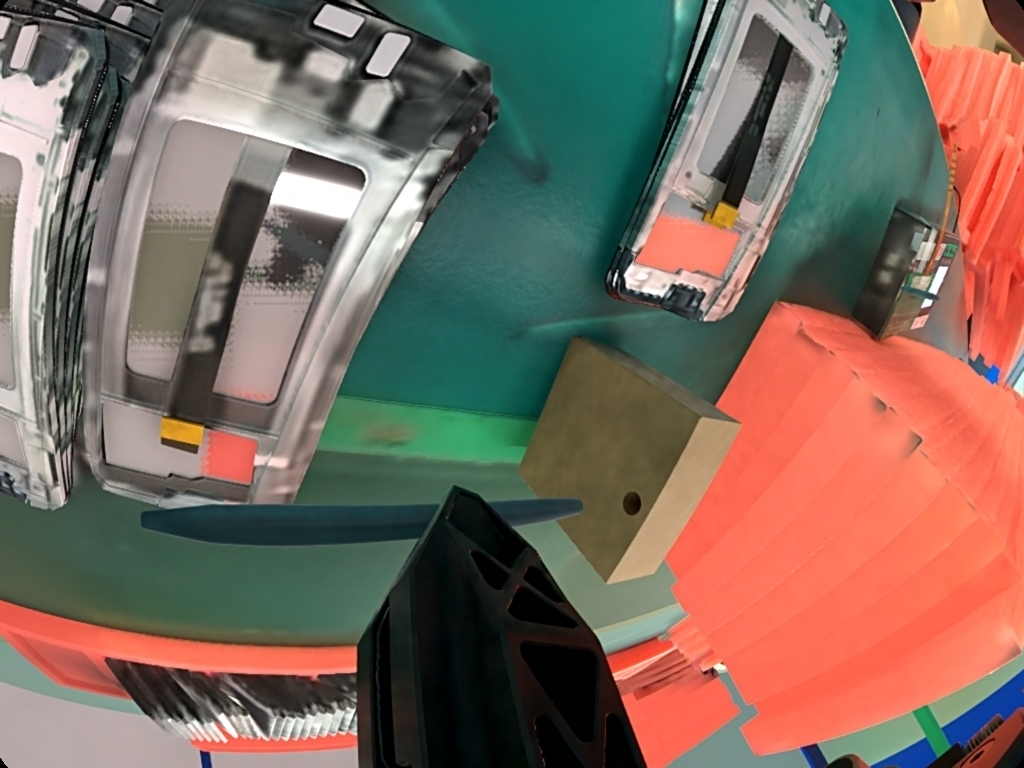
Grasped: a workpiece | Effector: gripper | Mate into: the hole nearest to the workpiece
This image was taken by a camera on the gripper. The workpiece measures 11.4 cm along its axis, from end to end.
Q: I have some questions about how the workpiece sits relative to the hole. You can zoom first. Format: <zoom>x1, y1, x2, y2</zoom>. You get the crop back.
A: <zoom>450, 390, 660, 600</zoom>
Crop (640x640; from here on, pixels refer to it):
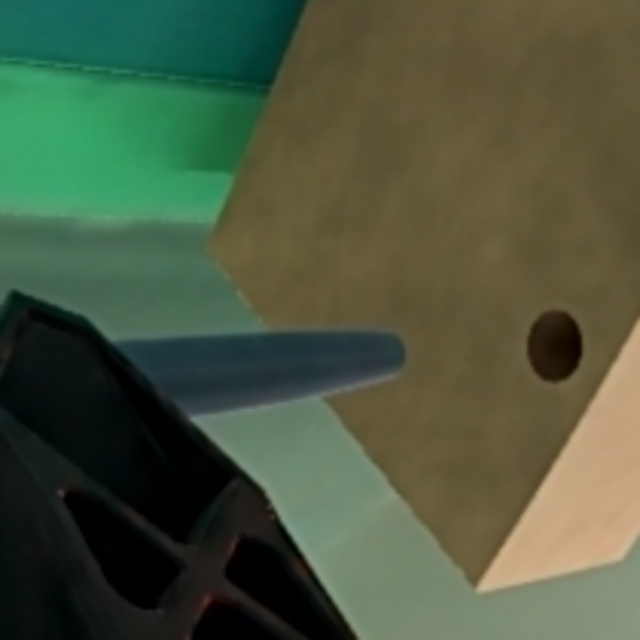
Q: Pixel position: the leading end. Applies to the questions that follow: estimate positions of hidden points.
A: (388, 354)
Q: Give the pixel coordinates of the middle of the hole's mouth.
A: (554, 346)
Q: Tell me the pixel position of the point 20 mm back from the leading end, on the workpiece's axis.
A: (279, 367)
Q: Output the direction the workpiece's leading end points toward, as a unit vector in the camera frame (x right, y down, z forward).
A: [0.60, 0.17, 0.78]
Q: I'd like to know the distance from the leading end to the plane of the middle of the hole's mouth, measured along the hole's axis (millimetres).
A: 25
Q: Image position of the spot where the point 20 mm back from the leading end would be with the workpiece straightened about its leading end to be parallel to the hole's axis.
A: (225, 357)
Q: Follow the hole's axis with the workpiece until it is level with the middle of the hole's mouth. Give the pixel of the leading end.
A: (553, 346)
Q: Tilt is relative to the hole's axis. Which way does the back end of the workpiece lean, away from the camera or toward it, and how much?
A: Toward the camera, 19.6 degrees.
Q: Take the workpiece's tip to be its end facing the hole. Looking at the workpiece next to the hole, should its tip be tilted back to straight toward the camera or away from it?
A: Its tip should be tilted back toward the camera.
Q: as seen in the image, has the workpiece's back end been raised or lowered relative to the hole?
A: it's been lowered.
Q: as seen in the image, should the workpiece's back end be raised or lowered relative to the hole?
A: it should be raised.
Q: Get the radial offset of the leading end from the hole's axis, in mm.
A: 0
